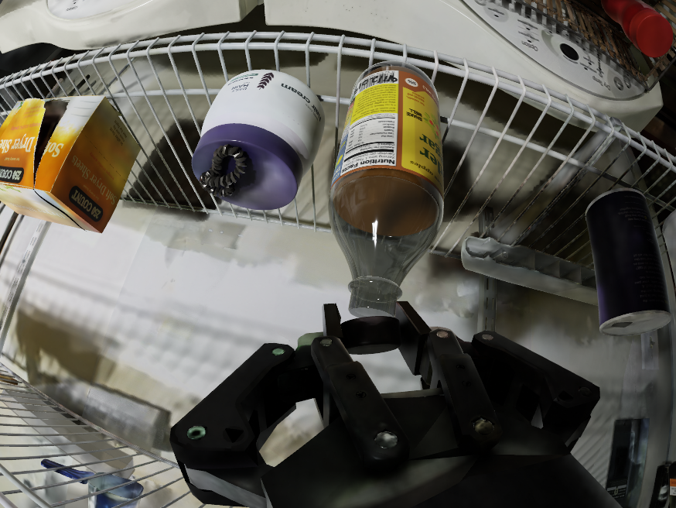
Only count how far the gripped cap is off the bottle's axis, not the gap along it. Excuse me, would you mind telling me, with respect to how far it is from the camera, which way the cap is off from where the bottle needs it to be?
Too near the camera
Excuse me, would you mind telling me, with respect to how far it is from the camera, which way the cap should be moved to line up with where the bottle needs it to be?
Farther from the camera
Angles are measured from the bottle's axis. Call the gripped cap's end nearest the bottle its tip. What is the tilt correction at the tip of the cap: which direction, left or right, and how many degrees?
Right, 15°
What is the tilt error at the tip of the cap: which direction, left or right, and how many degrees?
Left, 15°
